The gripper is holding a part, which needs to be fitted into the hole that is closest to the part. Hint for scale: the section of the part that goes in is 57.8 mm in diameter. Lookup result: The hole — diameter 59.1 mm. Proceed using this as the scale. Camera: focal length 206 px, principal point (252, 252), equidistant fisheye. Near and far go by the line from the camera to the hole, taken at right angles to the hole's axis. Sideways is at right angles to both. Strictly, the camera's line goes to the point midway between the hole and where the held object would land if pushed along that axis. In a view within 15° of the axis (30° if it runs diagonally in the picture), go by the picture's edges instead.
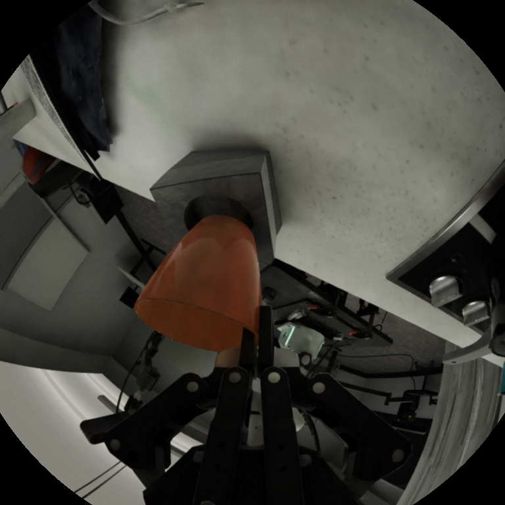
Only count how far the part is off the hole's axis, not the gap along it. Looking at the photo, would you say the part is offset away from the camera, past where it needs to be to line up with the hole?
Yes
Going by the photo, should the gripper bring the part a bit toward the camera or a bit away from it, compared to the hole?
A bit toward the camera, 4.7 mm.
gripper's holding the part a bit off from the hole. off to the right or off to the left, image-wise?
to the right
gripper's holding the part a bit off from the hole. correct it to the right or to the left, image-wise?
to the left
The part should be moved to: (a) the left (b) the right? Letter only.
a
